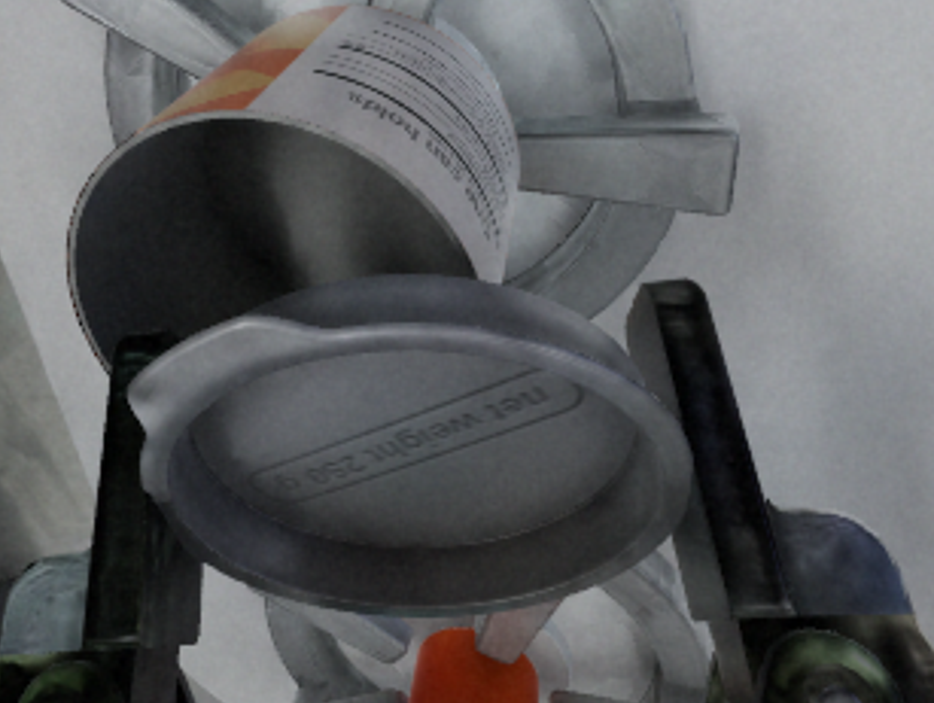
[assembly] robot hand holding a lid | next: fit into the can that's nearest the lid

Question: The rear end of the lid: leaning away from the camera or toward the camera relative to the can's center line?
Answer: away
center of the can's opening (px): (266, 316)
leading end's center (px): (409, 432)
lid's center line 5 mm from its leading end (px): (409, 468)
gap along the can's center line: 10 mm
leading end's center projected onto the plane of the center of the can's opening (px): (422, 382)
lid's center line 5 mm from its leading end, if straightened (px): (401, 460)
